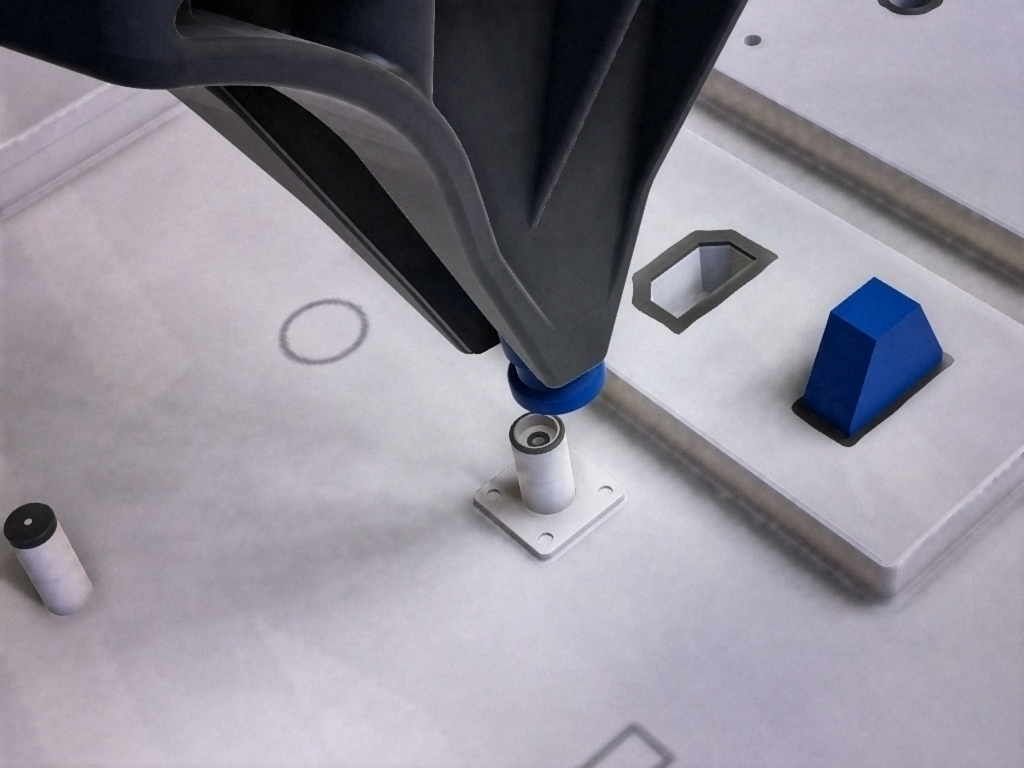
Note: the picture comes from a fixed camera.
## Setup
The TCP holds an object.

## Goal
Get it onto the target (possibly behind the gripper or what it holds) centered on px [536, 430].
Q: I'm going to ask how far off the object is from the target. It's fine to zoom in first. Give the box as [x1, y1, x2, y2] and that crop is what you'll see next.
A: [470, 310, 680, 520]
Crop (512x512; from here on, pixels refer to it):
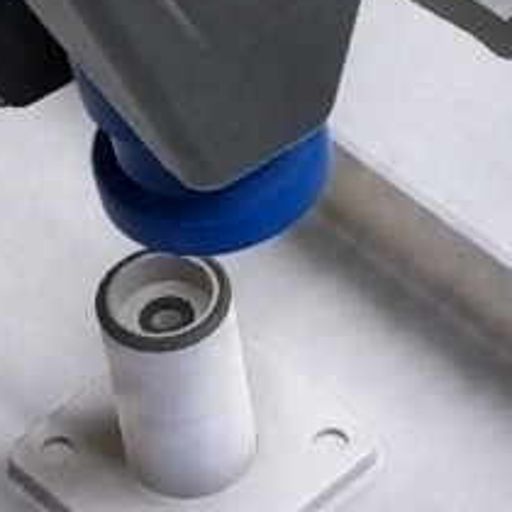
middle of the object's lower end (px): [216, 172]
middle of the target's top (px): [162, 293]
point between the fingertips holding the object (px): [156, 119]
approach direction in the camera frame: [0.13, 0.67, 0.73]
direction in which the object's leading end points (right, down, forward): [0.19, 0.67, 0.72]
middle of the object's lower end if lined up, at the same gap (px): [138, 163]
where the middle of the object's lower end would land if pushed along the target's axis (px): [238, 302]
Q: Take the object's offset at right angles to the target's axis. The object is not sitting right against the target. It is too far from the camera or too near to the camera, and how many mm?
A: Too near to the camera, by 1.8 mm.
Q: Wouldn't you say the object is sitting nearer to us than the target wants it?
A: Yes
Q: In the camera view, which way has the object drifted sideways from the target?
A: To the right
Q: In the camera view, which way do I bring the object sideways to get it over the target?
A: To the left
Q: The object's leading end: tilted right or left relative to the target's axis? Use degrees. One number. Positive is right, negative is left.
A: 3
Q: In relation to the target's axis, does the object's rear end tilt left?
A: yes
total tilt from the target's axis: 4 degrees
